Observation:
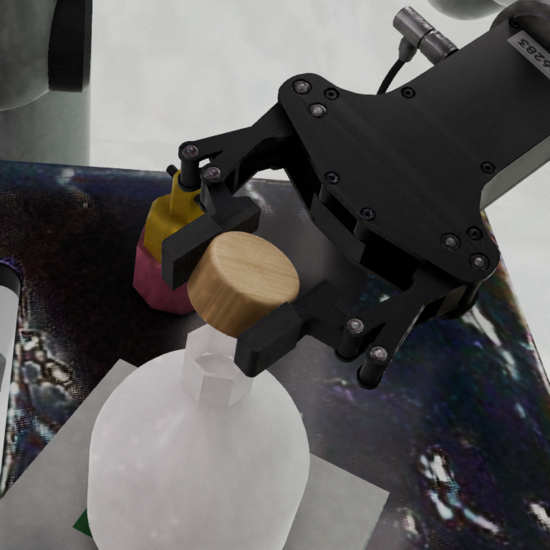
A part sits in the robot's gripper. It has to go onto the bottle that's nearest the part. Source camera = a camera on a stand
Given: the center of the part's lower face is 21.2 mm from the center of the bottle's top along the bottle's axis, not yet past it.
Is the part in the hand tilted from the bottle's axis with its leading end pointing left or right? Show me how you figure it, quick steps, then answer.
Leading end at (231, 303)
10 mm back along its center line: (246, 280)
If it were straight, that would be at (236, 279)
The difference has a component of 9.9 px right
At about 3.39 px/mm, that's 9.9 / 3.39 = 2.9 mm
Its top leans asin(2.9 / 10) = 17° that way, so its leading end points left
=> Left
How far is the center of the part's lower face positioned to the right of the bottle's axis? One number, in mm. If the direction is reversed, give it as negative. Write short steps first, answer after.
Leading end at (231, 303), bottle at (221, 350)
Gap along the axis ≈ 21.2 mm
Pushed straight on, it lands at (222, 349)
Its miss has a component of 0.3 px right
Scale that way ≈ 3.17 px/mm
Offset = 0.3 / 3.17 = 0.1 mm
=> 0.1
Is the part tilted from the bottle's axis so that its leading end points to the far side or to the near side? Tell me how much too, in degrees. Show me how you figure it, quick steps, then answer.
Leading end at (231, 303)
10 mm back along its center line: (246, 280)
If it were straight, that would be at (236, 279)
The difference has a component of 2.0 px to the far side
At about 2.35 px/mm, that's 2.0 / 2.35 = 0.9 mm
Its top leans asin(0.9 / 10) = 5° that way, so its leading end points to the near side
=> 5 deg to the near side
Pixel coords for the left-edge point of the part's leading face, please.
(187, 282)
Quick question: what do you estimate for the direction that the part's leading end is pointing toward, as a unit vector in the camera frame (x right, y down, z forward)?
[-0.46, 0.68, 0.58]
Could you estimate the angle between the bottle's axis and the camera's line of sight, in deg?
42
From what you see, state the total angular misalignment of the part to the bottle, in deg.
18
